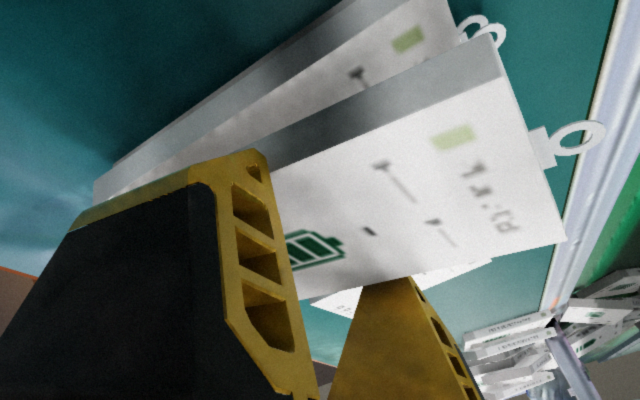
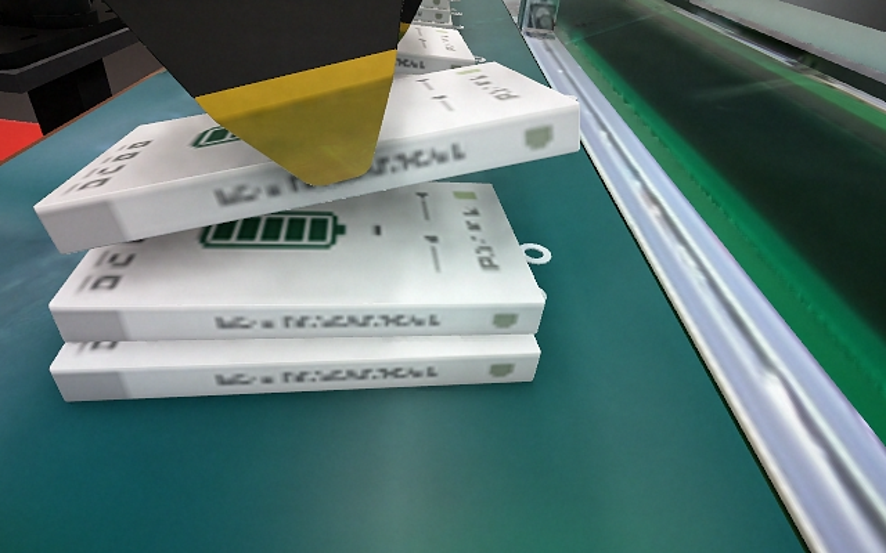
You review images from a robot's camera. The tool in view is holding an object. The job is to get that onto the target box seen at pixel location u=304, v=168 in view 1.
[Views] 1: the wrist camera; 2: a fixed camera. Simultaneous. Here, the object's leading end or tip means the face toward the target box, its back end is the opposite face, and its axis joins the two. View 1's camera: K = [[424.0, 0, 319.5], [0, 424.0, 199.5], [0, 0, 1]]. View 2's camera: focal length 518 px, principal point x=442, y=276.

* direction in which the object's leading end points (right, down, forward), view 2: [0.14, 0.85, 0.51]
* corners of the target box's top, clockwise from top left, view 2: x=145, y=171, x=492, y=182, x=547, y=302, x=43, y=306
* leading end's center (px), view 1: x=319, y=210
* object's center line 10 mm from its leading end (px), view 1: x=318, y=237
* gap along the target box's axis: 23 mm
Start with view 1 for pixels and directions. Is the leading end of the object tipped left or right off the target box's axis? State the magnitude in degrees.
right, 14.2°
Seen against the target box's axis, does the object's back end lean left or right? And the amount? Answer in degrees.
left, 14.2°
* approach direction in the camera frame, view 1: [-0.24, -0.82, 0.53]
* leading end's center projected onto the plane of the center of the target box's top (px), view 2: x=333, y=220
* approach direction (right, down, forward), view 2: [-0.10, 0.81, 0.58]
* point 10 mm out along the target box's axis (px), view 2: x=321, y=202
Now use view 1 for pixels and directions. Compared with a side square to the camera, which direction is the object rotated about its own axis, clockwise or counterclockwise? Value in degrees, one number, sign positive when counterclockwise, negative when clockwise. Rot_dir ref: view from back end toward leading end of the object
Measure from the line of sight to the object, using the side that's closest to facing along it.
34.3
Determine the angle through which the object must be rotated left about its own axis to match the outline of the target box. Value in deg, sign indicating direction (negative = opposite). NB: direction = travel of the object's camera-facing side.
-3.5
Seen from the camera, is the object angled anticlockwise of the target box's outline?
Yes
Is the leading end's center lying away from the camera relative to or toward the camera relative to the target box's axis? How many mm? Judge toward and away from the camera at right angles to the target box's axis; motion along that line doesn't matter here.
toward, 7 mm
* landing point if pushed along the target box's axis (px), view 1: x=303, y=157
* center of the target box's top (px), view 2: x=322, y=229
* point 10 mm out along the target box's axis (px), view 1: x=310, y=190
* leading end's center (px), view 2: x=331, y=157
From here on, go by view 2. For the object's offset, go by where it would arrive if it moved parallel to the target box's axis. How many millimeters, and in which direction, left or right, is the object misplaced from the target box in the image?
4 mm, right
